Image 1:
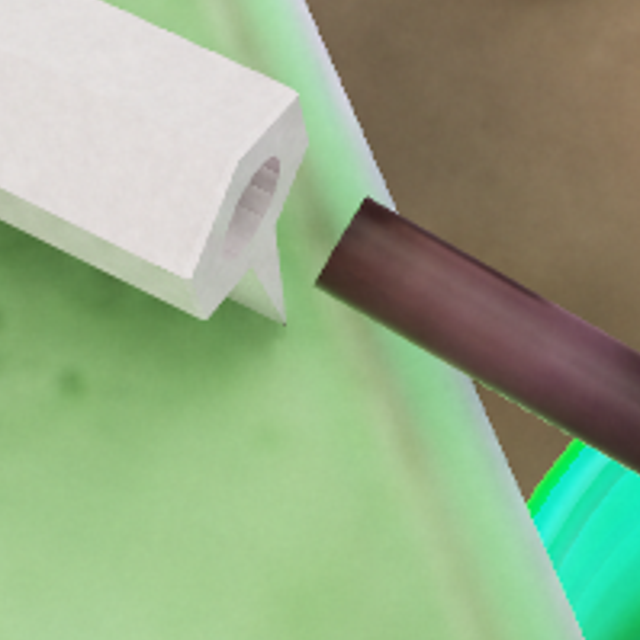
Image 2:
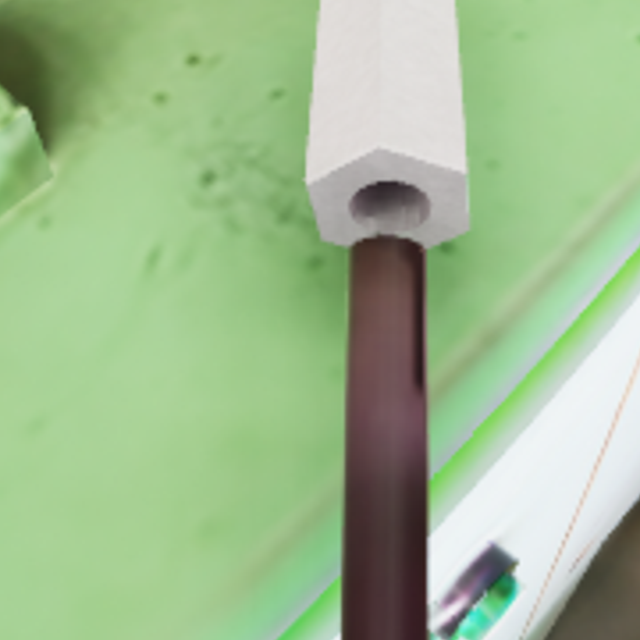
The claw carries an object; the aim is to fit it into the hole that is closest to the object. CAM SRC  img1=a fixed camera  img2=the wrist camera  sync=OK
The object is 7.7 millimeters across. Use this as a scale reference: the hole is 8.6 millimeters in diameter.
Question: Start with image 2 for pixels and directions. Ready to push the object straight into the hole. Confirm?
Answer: Not yet. Swing the object's back end 12° nearer to the camera, pivoting on its leading end. Shift the object 2.2 mm further from the camera. Then slide it straight in.
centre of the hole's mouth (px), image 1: (252, 208)
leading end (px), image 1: (339, 241)
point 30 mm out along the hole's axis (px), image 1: (625, 387)
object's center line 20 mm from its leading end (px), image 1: (583, 381)
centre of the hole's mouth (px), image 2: (390, 208)
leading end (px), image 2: (386, 252)
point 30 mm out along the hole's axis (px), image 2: (388, 476)
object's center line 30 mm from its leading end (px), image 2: (385, 565)
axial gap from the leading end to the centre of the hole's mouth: 7.5 mm
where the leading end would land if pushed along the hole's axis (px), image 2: (387, 194)
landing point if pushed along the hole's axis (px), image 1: (248, 197)
